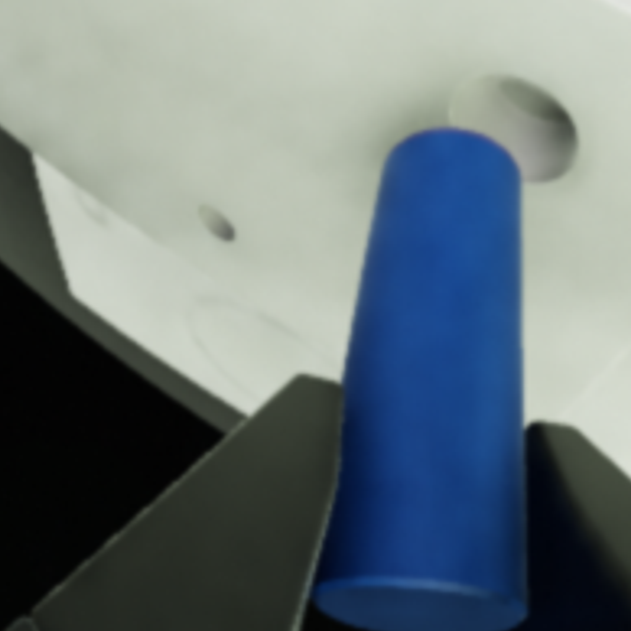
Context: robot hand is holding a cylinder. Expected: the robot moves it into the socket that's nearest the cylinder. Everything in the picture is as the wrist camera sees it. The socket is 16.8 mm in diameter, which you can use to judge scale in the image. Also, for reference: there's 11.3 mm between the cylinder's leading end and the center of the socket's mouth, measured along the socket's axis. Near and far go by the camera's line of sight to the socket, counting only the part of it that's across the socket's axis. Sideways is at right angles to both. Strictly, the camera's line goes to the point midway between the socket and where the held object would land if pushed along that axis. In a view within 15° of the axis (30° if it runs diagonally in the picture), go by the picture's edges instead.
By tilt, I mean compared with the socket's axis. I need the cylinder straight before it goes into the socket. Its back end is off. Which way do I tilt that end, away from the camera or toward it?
Away from the camera.
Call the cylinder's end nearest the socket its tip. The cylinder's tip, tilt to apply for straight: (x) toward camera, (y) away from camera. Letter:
x
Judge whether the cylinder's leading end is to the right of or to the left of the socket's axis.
left
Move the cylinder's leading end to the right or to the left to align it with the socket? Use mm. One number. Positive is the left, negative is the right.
-3
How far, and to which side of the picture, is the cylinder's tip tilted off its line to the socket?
17° to the left
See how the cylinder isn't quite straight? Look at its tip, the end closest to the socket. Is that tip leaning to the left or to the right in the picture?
Left
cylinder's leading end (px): (451, 180)
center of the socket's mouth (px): (512, 132)
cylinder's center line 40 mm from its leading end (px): (423, 511)
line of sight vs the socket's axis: 44 deg
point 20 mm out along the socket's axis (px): (446, 245)
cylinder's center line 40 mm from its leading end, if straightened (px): (268, 478)
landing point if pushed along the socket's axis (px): (488, 122)
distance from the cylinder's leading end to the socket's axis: 3 mm
